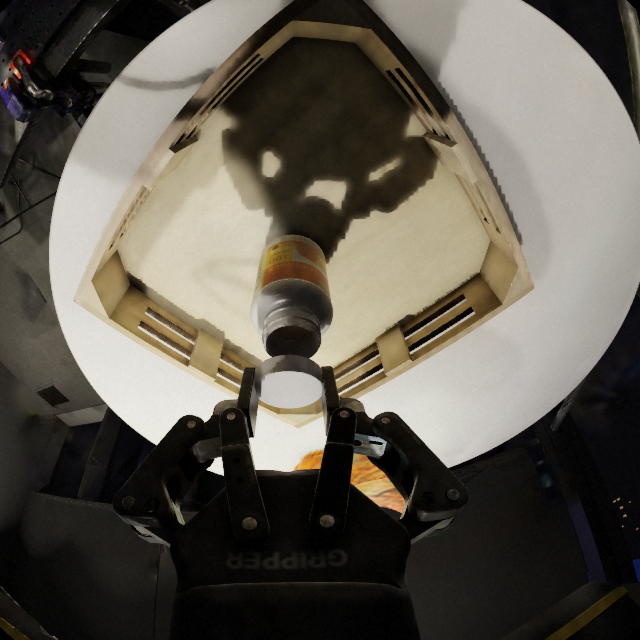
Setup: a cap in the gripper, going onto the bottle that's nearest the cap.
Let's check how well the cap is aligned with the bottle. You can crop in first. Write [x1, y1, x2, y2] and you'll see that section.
[220, 290, 340, 410]
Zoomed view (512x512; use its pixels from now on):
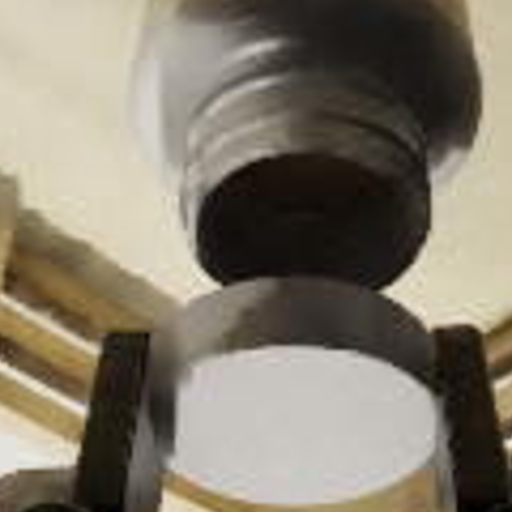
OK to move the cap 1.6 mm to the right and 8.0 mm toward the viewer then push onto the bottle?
No. Swing the cap's rear end 3° toward the viewer, pivoting on its leading end. Then make that move, and push it straight on.
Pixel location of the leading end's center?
x=293, y=367
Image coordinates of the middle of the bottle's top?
x=305, y=233
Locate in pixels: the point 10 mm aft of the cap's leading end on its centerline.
x=294, y=427
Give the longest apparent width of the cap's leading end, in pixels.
290
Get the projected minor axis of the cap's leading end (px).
168
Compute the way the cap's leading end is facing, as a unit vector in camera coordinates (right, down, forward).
[-0.07, -0.70, 0.71]
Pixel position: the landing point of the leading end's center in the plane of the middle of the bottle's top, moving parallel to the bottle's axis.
x=294, y=270
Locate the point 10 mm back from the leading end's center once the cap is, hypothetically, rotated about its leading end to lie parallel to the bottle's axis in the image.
x=293, y=426
